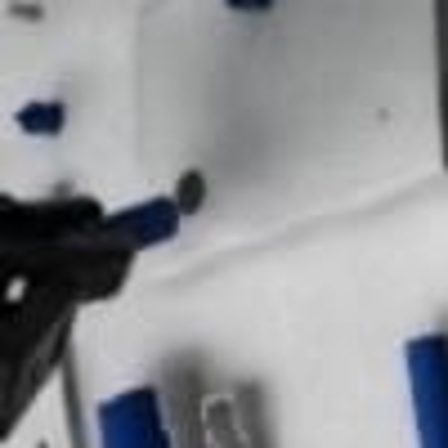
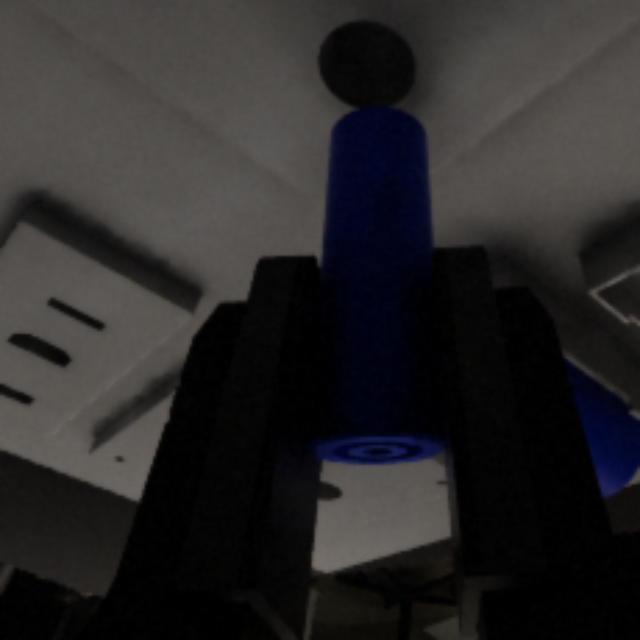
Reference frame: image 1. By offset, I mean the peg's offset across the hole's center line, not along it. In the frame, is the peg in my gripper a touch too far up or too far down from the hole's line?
down
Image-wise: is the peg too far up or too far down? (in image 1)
Too far down
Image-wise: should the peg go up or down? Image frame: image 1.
Up
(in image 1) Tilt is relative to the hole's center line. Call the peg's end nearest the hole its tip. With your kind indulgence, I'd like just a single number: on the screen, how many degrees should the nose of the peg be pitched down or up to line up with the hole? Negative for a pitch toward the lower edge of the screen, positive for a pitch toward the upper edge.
-15°
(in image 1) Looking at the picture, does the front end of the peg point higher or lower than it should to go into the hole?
higher
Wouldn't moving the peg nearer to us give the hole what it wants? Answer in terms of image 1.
Yes
